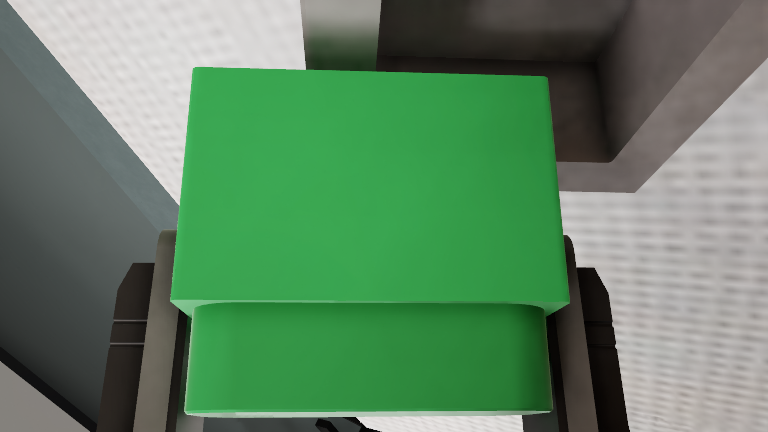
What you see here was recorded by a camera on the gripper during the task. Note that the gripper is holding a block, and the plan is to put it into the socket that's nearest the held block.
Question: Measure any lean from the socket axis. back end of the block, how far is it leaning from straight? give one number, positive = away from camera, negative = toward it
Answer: +4°
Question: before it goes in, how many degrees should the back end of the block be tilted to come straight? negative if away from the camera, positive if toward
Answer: +4°
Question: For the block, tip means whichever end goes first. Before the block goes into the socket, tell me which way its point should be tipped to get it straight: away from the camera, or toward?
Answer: Away
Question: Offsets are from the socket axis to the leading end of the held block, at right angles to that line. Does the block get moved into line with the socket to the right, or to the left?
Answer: right
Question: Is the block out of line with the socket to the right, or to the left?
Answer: left
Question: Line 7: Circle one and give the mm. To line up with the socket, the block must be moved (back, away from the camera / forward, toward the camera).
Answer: Forward, toward the camera, 4 mm
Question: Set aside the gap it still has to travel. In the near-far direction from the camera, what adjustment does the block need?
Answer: Move it nearer the camera.
